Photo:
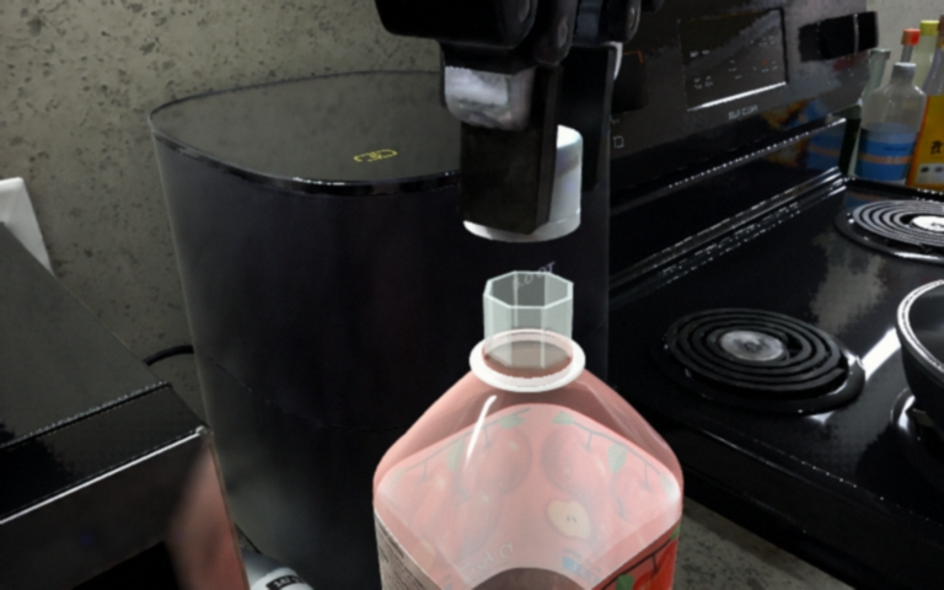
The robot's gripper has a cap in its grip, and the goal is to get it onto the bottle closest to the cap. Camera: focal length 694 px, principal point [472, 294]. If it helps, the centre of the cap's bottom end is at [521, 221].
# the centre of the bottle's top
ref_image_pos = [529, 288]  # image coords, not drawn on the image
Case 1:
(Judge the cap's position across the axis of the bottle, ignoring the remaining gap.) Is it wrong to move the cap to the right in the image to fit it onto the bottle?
No

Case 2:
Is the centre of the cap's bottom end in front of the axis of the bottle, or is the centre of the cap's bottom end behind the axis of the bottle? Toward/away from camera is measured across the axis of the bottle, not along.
behind

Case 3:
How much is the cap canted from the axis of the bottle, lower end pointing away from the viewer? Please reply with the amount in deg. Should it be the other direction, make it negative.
0
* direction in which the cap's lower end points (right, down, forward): [0.02, 0.90, 0.44]
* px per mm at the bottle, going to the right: 3.7
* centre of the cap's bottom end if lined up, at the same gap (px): [529, 227]
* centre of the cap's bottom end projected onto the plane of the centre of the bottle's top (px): [521, 281]
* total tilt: 1°
